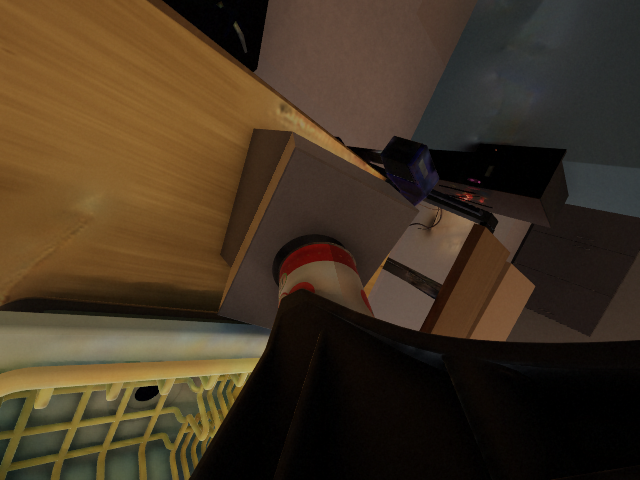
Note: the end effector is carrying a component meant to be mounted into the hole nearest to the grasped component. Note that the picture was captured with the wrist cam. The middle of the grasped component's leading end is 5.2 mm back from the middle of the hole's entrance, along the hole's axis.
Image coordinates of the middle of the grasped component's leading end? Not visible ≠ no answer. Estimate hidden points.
(318, 274)
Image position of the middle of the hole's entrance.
(312, 269)
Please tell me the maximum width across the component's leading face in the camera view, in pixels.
80
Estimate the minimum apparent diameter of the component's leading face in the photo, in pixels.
61
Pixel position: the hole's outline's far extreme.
(317, 299)
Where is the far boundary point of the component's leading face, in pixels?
(322, 302)
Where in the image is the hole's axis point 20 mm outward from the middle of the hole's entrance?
(315, 291)
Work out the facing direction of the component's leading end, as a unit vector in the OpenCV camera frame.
[-0.12, -0.54, 0.83]
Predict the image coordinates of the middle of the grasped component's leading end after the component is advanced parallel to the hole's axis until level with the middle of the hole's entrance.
(317, 269)
